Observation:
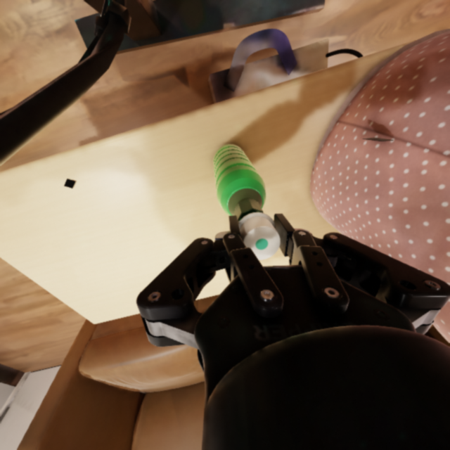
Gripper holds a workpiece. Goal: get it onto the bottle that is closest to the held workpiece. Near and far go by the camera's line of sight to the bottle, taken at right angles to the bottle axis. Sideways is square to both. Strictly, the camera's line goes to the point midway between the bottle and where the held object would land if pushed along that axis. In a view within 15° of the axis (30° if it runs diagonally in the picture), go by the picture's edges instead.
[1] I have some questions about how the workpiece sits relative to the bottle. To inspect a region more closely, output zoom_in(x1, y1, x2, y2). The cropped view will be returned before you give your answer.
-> zoom_in(200, 160, 300, 260)
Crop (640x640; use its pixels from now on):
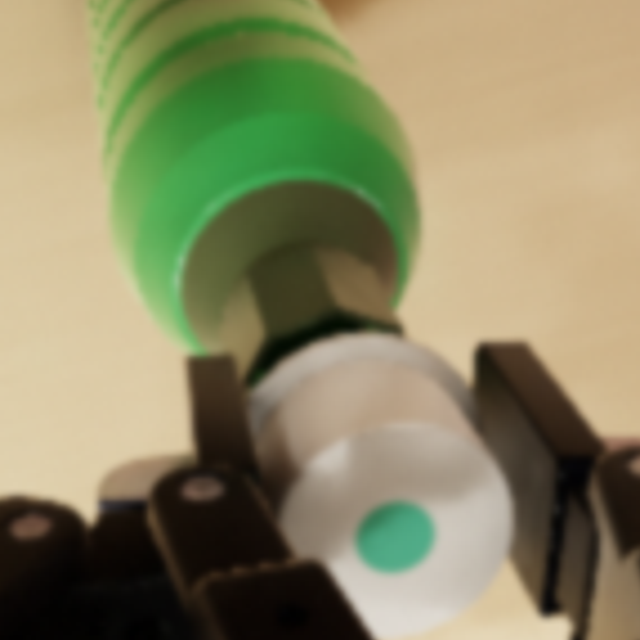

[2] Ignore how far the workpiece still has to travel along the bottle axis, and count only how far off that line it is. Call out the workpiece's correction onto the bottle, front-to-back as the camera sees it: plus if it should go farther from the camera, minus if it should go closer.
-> +2.5 mm

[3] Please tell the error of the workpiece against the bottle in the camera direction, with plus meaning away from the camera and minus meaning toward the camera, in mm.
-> -2.5 mm

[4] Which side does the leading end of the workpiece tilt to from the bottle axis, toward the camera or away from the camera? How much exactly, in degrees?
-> away, 11°

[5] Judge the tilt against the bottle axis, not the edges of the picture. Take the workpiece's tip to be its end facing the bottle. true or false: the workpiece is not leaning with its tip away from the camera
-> false

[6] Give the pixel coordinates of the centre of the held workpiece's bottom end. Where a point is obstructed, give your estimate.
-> (354, 453)

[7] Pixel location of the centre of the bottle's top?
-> (328, 391)

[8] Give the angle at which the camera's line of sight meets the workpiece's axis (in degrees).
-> 29°

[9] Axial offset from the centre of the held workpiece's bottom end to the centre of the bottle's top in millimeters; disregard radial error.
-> 19.2 mm

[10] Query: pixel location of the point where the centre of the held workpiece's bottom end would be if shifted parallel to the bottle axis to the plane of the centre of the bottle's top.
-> (326, 377)

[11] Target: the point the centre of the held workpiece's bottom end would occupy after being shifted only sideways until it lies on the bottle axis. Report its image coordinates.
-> (357, 467)
